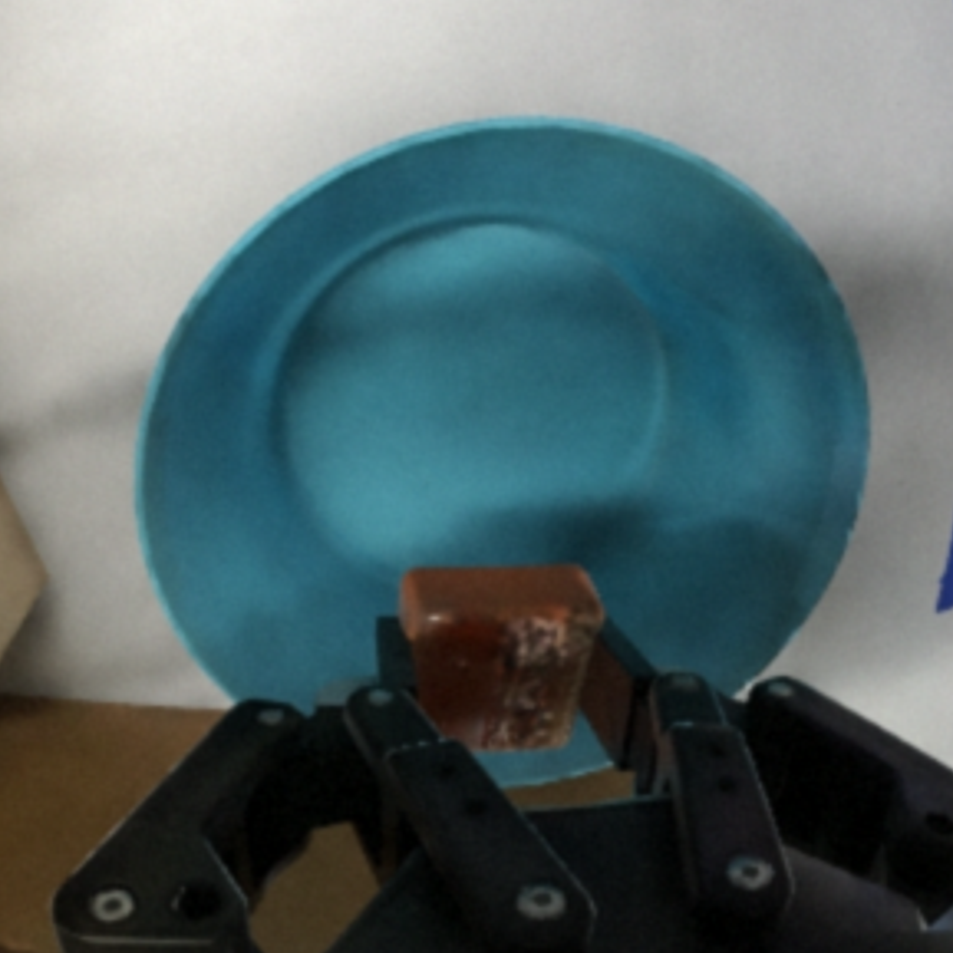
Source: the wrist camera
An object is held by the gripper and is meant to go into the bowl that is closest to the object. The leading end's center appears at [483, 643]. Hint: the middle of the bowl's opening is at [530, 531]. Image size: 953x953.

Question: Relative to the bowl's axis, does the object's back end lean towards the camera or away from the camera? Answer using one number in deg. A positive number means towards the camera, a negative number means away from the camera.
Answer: 1
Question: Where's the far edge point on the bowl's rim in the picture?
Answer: [584, 770]
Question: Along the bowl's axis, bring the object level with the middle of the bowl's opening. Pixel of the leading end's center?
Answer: [482, 635]
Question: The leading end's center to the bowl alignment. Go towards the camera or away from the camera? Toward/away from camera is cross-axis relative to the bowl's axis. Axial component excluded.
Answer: Towards
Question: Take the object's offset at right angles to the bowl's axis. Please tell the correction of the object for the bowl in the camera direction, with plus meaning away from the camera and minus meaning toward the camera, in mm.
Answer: -25.1 mm
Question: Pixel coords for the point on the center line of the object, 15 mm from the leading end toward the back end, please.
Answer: [493, 684]
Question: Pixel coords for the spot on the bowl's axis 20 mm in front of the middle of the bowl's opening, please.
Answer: [549, 581]
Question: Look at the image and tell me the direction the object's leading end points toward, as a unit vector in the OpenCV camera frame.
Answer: [-0.01, -0.51, 0.86]
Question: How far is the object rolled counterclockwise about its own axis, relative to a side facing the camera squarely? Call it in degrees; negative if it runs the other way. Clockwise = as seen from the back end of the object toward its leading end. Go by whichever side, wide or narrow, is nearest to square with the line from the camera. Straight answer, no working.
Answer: -17
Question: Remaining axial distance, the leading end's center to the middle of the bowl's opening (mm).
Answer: 3.1 mm
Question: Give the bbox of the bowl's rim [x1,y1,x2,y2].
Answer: [147, 130, 860, 784]
